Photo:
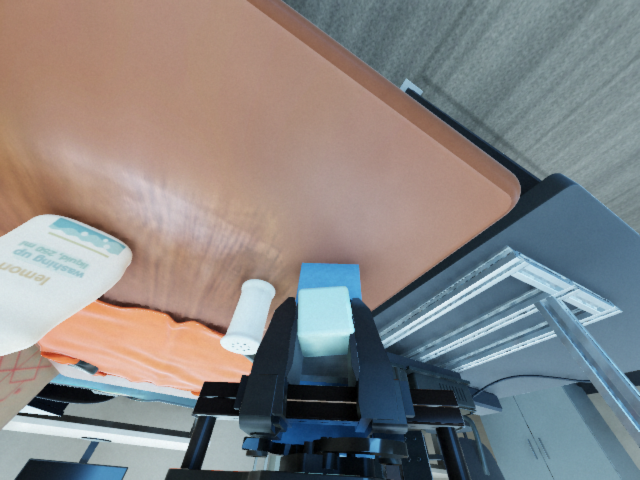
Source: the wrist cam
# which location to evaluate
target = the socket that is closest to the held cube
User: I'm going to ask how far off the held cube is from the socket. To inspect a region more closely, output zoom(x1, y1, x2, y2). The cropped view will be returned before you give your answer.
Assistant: zoom(270, 300, 390, 420)
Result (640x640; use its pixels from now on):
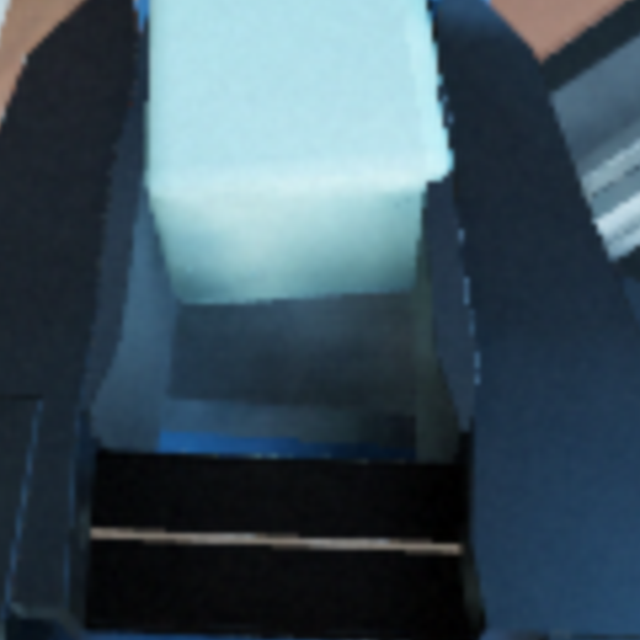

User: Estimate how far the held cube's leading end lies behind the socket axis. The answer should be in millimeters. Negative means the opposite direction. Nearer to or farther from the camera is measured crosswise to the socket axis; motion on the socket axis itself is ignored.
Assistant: 4.5

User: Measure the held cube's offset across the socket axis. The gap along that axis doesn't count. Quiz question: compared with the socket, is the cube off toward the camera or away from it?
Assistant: Away from it

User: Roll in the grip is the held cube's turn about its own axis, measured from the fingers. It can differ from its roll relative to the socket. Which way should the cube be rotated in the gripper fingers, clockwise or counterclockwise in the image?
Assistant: Clockwise

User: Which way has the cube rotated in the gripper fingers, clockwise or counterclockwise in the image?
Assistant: Counterclockwise

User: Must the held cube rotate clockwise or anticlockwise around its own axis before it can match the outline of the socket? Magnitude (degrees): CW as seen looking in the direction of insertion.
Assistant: 7° clockwise

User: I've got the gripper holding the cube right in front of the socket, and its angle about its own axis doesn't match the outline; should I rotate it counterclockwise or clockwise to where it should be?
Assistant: Rotate it 7° clockwise.

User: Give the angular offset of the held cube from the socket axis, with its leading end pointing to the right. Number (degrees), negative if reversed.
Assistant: 1

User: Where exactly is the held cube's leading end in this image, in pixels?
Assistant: (297, 172)

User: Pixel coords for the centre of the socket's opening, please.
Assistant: (305, 249)

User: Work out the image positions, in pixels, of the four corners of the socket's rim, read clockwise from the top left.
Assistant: (183, 111), (440, 124), (453, 416), (146, 396)

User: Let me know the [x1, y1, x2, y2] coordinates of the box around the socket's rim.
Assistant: [146, 111, 453, 416]

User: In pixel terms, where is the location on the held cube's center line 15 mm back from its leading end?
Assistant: (293, 99)

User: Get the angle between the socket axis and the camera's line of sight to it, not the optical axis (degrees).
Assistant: 22

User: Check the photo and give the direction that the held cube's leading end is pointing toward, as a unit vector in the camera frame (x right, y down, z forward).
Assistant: [0.04, 0.73, 0.68]

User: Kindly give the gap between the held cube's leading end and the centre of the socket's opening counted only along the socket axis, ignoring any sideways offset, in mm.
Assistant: 7.7

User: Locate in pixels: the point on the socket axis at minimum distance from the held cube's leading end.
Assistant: (304, 216)

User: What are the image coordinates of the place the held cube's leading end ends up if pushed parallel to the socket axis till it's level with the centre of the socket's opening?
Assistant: (298, 205)
